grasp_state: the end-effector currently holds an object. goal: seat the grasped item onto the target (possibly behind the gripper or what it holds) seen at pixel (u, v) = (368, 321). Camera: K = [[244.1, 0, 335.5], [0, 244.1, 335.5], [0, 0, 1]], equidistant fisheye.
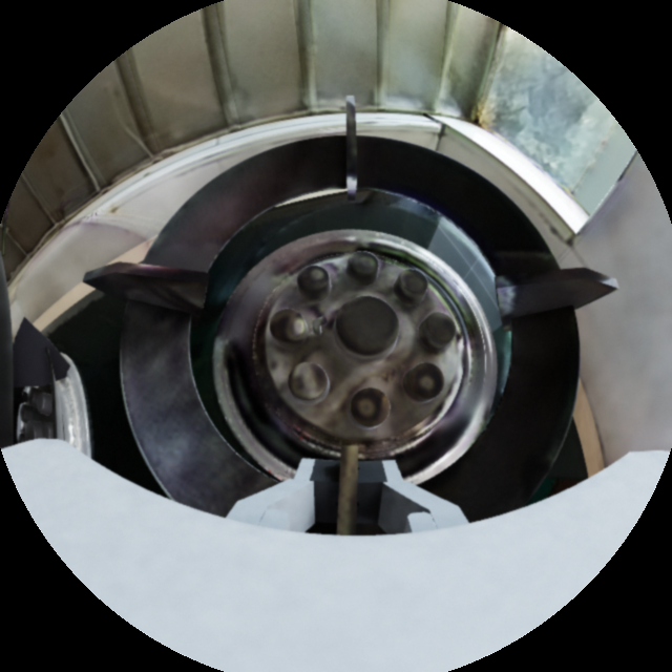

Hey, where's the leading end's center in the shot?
x=351, y=323
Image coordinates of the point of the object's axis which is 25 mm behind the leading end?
x=351, y=305
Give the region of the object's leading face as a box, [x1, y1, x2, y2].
[181, 188, 519, 524]
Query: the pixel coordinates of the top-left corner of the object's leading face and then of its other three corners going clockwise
x=181, y=322, x=351, y=188, x=519, y=328, x=345, y=524
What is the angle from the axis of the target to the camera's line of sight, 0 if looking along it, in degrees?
28
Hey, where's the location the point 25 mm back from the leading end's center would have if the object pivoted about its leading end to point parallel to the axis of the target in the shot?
x=355, y=300
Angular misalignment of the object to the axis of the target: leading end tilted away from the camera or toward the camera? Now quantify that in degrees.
8 deg away
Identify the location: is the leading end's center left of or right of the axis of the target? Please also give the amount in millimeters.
9.8 mm left
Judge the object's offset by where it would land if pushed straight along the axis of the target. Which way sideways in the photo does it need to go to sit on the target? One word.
right
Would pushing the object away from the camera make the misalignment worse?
No
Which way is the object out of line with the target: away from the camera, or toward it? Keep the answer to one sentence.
It is out of line toward the camera.
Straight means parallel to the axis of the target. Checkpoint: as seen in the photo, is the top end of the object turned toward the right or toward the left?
left
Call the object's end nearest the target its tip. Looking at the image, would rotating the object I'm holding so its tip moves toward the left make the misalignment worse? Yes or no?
No
